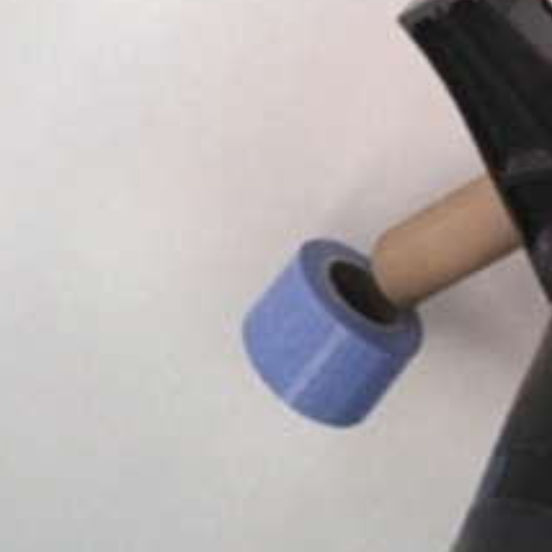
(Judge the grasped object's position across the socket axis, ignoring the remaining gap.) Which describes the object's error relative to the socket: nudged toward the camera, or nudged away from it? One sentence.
It's nudged away from the camera.

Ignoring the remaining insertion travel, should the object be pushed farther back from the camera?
No.

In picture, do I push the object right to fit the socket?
No

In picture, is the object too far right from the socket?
Yes

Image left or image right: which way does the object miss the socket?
Image right

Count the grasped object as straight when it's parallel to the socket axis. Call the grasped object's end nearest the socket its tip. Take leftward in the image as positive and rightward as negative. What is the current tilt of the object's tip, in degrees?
19°

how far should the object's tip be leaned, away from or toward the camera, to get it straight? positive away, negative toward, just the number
-20°

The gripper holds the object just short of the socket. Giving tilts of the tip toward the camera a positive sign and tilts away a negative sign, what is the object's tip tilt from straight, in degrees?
-20°
